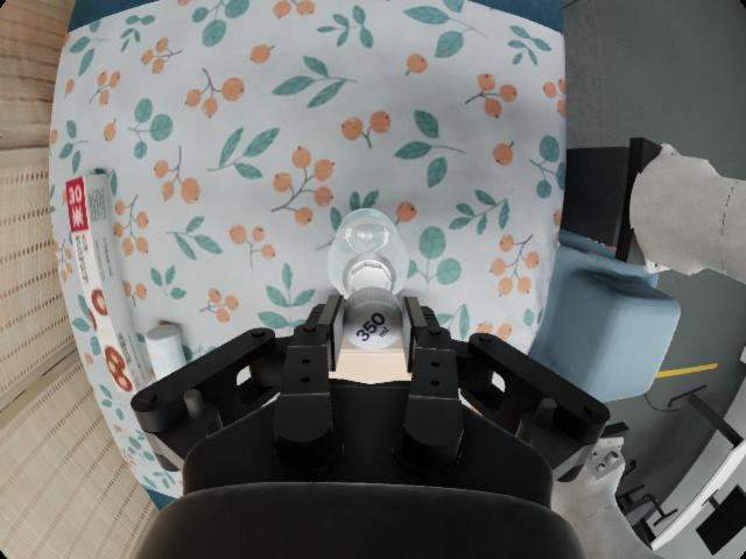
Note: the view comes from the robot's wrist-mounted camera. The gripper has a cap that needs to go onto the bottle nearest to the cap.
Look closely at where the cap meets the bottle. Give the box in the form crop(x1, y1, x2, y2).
crop(320, 240, 440, 360)
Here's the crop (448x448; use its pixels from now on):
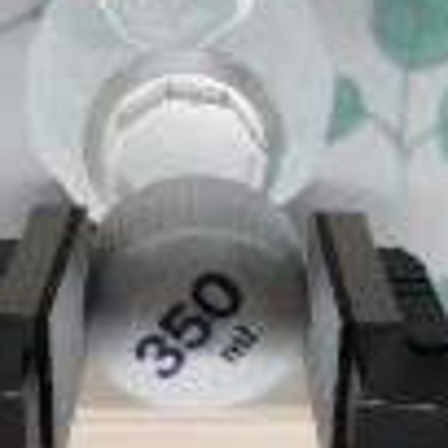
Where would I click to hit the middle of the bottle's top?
(185, 176)
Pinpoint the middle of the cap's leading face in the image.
(194, 265)
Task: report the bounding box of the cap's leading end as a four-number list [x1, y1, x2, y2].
[87, 173, 301, 348]
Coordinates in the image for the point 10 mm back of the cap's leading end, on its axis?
(197, 308)
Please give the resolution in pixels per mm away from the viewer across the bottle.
6.3
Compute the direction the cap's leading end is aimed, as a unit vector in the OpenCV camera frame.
[-0.04, -0.48, 0.88]
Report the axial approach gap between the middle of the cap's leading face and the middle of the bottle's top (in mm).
17
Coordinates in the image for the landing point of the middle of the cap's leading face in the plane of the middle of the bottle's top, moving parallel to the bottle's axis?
(191, 220)
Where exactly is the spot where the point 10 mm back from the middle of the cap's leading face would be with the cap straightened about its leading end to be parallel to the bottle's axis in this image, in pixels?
(197, 296)
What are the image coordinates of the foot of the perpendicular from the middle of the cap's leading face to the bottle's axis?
(188, 218)
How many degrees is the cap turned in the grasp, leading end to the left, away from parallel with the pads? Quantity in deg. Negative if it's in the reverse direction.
3
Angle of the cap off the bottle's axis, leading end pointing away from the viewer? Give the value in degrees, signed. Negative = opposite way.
-10
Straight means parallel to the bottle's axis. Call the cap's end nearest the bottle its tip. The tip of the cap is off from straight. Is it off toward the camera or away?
toward
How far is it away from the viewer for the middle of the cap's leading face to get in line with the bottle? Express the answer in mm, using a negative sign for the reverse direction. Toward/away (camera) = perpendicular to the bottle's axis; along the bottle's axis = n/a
-7
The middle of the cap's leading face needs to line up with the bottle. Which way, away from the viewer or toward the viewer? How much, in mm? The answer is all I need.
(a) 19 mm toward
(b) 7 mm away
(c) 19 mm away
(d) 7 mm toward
d
